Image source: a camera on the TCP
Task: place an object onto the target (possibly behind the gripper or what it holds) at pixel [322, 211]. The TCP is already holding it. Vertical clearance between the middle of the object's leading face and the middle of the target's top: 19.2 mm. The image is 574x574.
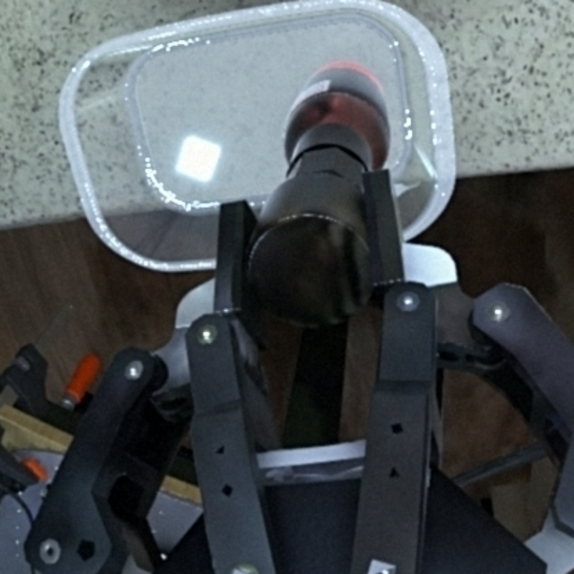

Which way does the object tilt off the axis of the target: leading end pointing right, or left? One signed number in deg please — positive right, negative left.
-1

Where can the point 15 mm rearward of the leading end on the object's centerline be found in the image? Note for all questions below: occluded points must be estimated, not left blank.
(314, 254)

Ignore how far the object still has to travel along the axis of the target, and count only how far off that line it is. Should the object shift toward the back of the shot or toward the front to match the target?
Toward the back

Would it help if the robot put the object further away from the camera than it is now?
Yes

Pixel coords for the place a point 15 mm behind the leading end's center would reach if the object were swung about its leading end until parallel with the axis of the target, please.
(313, 252)

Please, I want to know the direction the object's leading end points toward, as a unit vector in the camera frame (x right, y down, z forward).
[0.06, -0.46, 0.89]

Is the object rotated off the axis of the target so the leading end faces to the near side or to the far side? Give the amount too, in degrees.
near side, 1 degree

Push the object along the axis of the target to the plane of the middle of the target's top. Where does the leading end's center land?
(324, 201)

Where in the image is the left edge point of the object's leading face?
(259, 216)
